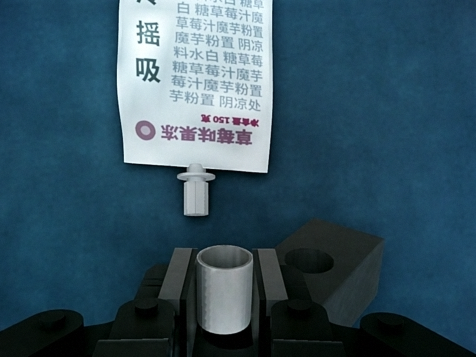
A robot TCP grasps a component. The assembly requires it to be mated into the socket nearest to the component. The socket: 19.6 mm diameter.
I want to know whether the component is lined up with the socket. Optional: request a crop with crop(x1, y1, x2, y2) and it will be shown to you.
crop(140, 187, 310, 357)
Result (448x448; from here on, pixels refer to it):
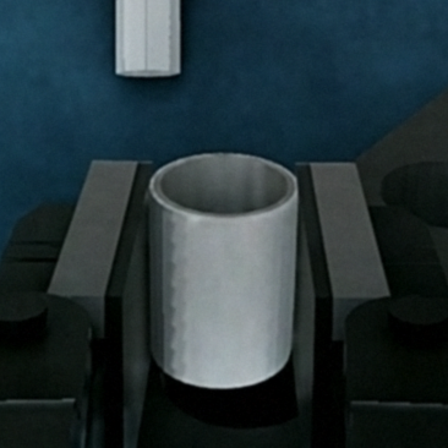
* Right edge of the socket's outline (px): (325,375)
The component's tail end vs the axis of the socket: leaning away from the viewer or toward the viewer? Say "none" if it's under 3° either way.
Away
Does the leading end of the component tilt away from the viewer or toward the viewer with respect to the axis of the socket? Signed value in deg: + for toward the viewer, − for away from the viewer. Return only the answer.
4
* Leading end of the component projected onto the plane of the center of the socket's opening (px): (219,419)
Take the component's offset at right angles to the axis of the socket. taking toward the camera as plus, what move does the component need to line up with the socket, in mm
-8.4 mm
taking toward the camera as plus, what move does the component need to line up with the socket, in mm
-8.4 mm
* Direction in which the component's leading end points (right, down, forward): [-0.03, 0.95, 0.30]
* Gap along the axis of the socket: 9.6 mm
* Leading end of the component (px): (221,349)
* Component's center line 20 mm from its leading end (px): (224,187)
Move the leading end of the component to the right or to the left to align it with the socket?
Right
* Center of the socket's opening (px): (242,373)
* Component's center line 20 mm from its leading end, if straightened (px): (224,193)
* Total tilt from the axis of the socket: 4°
